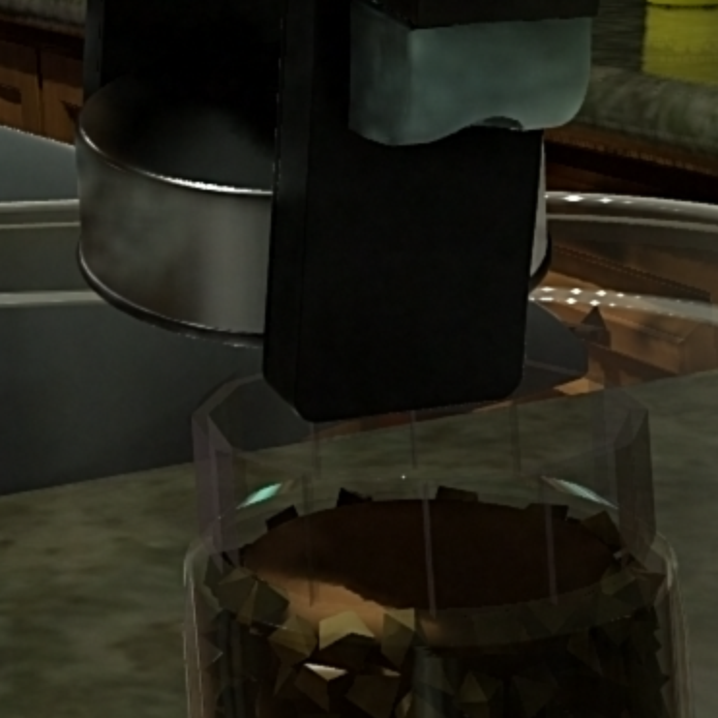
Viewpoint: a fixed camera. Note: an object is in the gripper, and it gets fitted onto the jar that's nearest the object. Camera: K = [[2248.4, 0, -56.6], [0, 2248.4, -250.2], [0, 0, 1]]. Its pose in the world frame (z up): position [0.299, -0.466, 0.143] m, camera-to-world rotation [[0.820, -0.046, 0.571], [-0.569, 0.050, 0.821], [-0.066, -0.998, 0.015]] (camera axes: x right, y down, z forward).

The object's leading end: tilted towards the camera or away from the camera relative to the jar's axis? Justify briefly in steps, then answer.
If it were straight, the object would be seen about 78° from end-on
It's seen about 67° from end-on
Its top leans 78 - 67 = 11° towards the camera, so its leading end points away from the camera
=> away
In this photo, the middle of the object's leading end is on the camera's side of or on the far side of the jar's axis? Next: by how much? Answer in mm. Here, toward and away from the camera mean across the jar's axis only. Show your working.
Leading end at (311,251), jar at (414,409)
Gap along the axis ≈ 8.7 mm
Pushed straight on, it lands at (317,342)
Its miss has a component of 68.8 px away from the camera
Scale that way ≈ 3.01 px/mm
Offset = 68.8 / 3.01 = 22.9 mm
=> 22.9 mm to the far side
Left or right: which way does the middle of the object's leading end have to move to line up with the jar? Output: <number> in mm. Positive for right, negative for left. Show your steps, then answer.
Leading end at (311,251), jar at (414,409)
Gap along the axis ≈ 8.7 mm
Pushed straight on, it lands at (317,342)
Its miss has a component of 92.4 px left
Scale that way ≈ 11.27 px/mm
Offset = 92.4 / 11.27 = 8.2 mm
=> 8.2
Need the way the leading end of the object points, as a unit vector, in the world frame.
[0.12, 0.16, -0.98]
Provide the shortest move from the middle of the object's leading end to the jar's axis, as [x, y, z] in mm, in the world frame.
[-10.1, -22.1, 0.0]
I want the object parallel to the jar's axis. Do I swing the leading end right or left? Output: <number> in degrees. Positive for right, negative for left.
1
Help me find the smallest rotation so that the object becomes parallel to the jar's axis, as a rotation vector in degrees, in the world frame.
[-9, 7, 0]
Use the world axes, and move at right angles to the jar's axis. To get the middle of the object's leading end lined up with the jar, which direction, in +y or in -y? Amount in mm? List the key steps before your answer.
Move right ≈ 8.2 mm, along [0.72, -0.70, 0.00]
Move away from the camera ≈ -22.9 mm, along [0.70, 0.72, 0.00]
y: 8.2 × -0.7 + -22.9 × 0.72 = -22.2 mm
=> 22.2 mm -y
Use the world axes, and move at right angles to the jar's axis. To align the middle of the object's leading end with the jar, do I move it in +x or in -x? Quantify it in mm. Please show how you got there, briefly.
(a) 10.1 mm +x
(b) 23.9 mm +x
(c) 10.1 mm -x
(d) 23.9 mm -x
Move right ≈ 8.2 mm, along [0.72, -0.70, 0.00]
Move away from the camera ≈ -22.9 mm, along [0.70, 0.72, 0.00]
x: 8.2 × 0.72 + -22.9 × 0.7 = -10.1 mm
=> c
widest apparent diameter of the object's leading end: 477 px
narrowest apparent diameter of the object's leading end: 193 px
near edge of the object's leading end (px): (312,358)
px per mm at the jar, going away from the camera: 3.4
